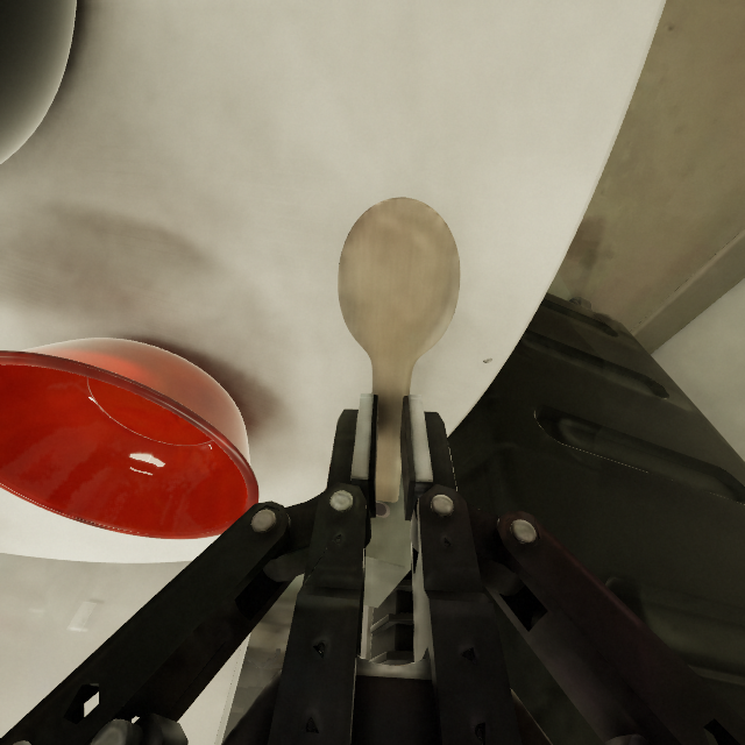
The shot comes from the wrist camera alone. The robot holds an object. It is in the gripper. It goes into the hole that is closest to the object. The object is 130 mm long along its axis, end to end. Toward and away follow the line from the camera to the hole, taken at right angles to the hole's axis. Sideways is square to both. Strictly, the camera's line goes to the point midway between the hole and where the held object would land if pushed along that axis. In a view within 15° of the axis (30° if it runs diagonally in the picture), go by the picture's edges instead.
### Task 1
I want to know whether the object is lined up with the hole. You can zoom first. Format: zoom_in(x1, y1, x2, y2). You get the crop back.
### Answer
zoom_in(310, 390, 440, 520)
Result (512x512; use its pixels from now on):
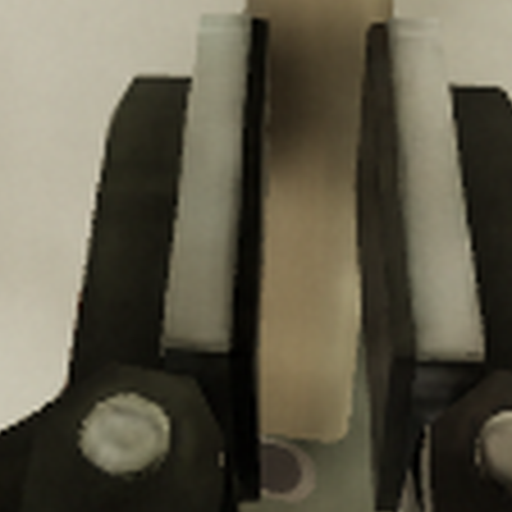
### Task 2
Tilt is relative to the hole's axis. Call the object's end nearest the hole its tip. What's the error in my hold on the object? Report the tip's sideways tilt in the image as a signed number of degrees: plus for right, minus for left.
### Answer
13°
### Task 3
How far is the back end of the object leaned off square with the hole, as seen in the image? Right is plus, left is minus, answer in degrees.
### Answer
-13°
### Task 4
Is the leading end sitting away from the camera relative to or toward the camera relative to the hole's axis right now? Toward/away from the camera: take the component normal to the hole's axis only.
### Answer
Away
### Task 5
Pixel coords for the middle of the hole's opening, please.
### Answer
(241, 459)
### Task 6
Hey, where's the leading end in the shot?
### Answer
(289, 424)
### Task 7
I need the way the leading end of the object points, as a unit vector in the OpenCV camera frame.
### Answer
[-0.01, 0.77, 0.63]
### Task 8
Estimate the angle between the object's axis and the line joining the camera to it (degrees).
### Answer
30
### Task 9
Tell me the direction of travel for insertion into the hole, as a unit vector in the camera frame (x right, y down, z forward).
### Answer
[-0.24, 0.73, 0.63]
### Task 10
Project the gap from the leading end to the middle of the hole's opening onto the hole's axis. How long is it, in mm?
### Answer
2 mm
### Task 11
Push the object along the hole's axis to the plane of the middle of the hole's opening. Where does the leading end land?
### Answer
(285, 432)
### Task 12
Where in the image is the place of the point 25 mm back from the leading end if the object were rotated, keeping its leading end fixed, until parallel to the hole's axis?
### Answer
(350, 309)
